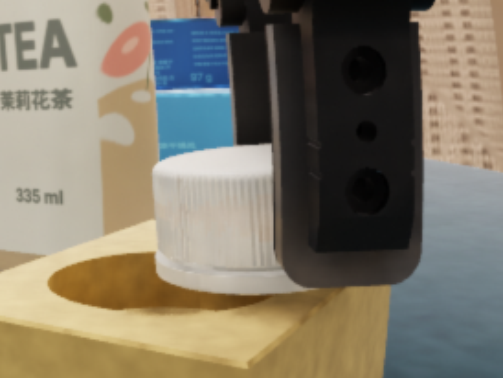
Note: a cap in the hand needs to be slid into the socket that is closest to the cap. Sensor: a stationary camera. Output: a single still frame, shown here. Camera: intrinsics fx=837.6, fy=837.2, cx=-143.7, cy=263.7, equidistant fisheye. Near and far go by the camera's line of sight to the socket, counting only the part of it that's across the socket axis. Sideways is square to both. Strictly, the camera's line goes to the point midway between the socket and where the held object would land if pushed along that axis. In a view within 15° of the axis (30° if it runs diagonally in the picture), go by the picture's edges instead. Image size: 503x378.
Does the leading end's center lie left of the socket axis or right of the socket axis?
Right
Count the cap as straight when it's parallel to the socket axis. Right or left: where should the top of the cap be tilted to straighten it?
right
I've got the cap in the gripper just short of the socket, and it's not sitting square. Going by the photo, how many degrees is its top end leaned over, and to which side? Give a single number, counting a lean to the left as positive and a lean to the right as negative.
4°
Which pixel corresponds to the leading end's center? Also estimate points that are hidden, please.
(262, 263)
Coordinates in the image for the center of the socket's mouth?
(166, 278)
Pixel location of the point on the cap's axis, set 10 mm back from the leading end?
(259, 206)
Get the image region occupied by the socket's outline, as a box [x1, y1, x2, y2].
[47, 251, 285, 313]
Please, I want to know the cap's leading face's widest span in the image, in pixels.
212
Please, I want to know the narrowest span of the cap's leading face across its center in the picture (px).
55
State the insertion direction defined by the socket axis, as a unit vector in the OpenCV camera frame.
[0.09, 0.97, 0.22]
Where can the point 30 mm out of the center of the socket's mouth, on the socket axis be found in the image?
(162, 100)
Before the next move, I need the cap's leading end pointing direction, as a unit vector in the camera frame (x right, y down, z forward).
[0.15, 0.97, 0.20]
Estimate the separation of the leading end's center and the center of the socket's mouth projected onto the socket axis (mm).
1.5
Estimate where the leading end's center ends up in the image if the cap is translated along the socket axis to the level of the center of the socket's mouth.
(262, 272)
